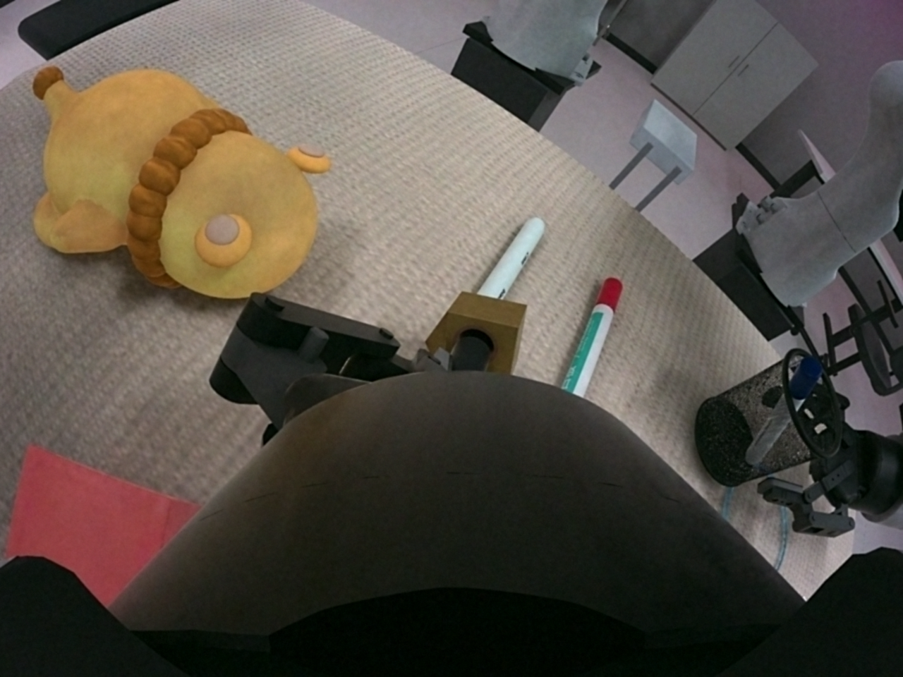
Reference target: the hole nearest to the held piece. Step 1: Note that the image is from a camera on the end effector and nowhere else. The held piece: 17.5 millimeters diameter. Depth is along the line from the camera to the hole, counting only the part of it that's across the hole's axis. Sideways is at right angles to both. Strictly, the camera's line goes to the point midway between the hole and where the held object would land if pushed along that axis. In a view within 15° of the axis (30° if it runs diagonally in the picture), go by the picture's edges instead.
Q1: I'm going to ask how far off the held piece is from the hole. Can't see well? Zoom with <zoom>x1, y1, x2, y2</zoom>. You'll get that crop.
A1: <zoom>430, 290, 530, 390</zoom>
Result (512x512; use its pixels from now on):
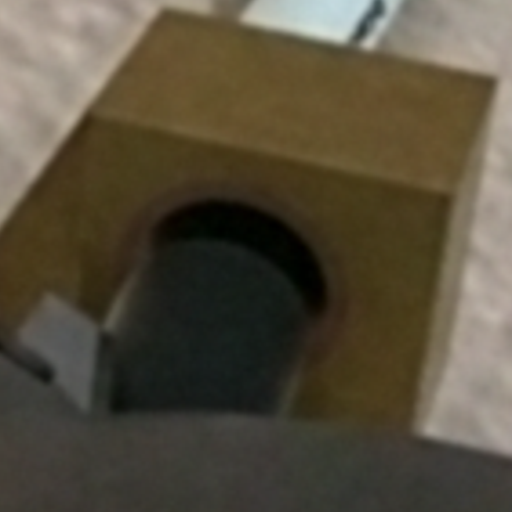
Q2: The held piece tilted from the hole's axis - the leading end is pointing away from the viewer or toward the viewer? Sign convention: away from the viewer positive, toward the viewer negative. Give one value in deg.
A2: 2
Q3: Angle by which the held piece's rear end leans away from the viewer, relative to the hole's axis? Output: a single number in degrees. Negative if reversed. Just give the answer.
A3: -2
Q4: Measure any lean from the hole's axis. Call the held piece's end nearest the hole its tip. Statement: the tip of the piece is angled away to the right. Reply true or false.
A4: false
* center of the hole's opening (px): (231, 286)
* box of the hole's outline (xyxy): [135, 200, 328, 369]
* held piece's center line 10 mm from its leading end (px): (191, 377)
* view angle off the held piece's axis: 35°
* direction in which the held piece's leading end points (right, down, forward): [0.26, -0.50, 0.83]
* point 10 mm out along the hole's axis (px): (200, 344)
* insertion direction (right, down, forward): [0.31, -0.50, 0.81]
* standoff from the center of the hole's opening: 5.0 mm
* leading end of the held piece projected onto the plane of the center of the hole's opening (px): (231, 289)
